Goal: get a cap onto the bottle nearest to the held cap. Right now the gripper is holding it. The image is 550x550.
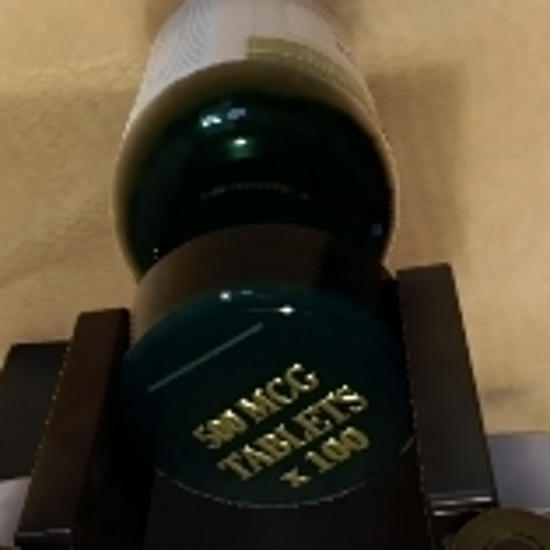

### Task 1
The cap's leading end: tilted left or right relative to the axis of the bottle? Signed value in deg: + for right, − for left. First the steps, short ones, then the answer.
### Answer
Leading end at (268, 333)
10 mm back along its center line: (269, 388)
If it were straight, that would be at (269, 376)
The difference has a component of 0.9 px left
At about 7.67 px/mm, that's 0.9 / 7.67 = 0.1 mm
Its back end leans asin(0.1 / 10) = 1° that way, so its leading end points right
Answer: 1

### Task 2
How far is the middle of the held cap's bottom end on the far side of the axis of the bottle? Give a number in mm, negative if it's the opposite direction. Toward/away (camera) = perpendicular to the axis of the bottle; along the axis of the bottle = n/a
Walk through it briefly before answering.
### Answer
Leading end at (268, 333), bottle at (255, 282)
Gap along the axis ≈ 8.0 mm
Pushed straight on, it lands at (267, 303)
Its miss has a component of 21.1 px away from the camera
Scale that way ≈ 5.94 px/mm
Offset = 21.1 / 5.94 = 3.6 mm
Answer: 3.6

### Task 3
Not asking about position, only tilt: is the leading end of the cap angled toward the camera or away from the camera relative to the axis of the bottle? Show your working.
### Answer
Leading end at (268, 333)
10 mm back along its center line: (269, 388)
If it were straight, that would be at (269, 376)
The difference has a component of 12.7 px away from the camera
At about 6.48 px/mm, that's 12.7 / 6.48 = 2.0 mm
Its back end leans asin(2.0 / 10) = 12° that way, so its leading end points toward the camera
Answer: Toward

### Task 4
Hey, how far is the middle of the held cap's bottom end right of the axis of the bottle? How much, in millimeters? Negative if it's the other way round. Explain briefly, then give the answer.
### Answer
Leading end at (268, 333), bottle at (255, 282)
Gap along the axis ≈ 8.0 mm
Pushed straight on, it lands at (267, 303)
Its miss has a component of 11.9 px right
Scale that way ≈ 6.78 px/mm
Offset = 11.9 / 6.78 = 1.8 mm
Answer: 1.8
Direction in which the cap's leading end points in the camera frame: [0.02, -0.51, 0.86]
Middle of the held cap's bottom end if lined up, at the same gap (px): (255, 311)
